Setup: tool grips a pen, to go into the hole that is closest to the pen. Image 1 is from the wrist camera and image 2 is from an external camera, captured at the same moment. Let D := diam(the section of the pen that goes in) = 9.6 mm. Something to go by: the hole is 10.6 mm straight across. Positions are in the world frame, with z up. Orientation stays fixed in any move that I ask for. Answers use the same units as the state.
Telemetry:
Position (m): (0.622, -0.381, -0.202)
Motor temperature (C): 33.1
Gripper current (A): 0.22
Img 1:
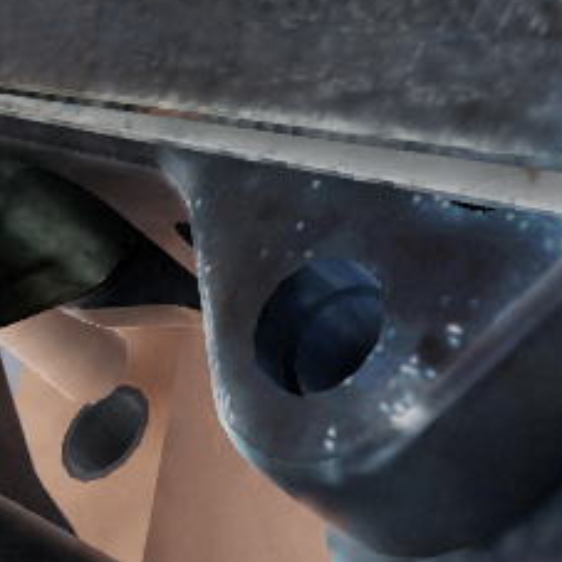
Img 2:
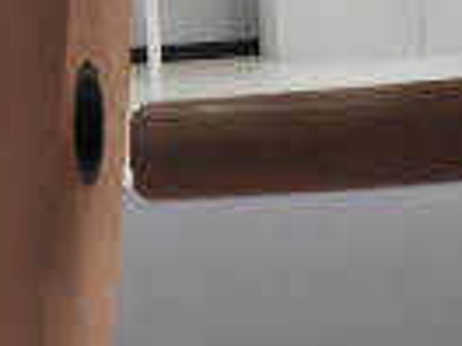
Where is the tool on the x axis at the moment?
0.622
